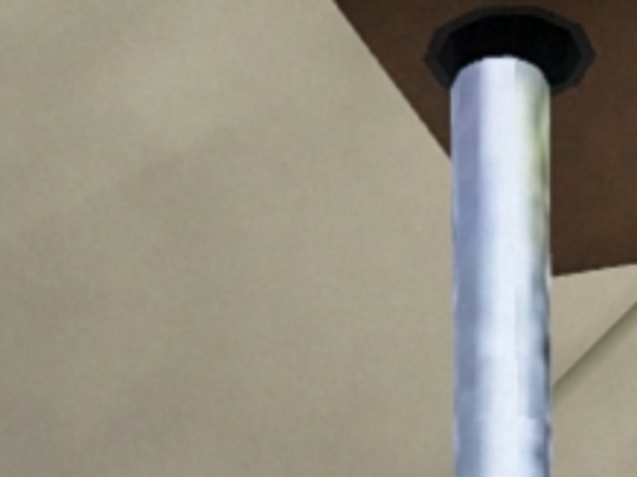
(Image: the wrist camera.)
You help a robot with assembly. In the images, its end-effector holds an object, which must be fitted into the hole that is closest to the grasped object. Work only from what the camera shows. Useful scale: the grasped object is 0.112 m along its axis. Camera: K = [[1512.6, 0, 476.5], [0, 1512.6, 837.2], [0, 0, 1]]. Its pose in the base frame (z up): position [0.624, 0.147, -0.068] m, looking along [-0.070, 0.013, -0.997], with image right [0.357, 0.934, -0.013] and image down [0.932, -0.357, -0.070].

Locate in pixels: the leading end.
(499, 79)

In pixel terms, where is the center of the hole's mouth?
(509, 57)

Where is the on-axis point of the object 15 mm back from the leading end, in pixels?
(501, 311)

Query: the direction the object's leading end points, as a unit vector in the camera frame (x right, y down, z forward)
[-0.01, -1.00, 0.04]

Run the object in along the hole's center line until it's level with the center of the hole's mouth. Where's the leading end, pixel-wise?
(499, 43)

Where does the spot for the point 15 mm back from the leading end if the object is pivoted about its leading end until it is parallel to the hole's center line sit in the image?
(500, 308)

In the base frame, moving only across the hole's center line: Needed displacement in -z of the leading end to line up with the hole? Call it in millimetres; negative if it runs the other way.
1.5

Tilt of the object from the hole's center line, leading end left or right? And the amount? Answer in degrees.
0°

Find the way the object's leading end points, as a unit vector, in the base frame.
[-0.94, 0.35, 0.03]

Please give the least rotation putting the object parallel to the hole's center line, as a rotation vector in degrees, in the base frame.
[-1, -2, 0]

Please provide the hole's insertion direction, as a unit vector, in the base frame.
[-0.94, 0.35, 0.00]

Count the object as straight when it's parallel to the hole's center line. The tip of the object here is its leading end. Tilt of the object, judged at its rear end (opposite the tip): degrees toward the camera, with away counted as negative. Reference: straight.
-2°

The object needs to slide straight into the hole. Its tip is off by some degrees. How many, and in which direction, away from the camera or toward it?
2 degrees, toward the camera.

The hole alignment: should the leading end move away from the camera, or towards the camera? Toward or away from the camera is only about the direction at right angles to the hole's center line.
away

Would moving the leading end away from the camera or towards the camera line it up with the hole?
away

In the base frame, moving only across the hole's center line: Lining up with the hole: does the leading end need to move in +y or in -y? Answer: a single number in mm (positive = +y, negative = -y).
0.6

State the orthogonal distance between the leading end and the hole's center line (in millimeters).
1.7
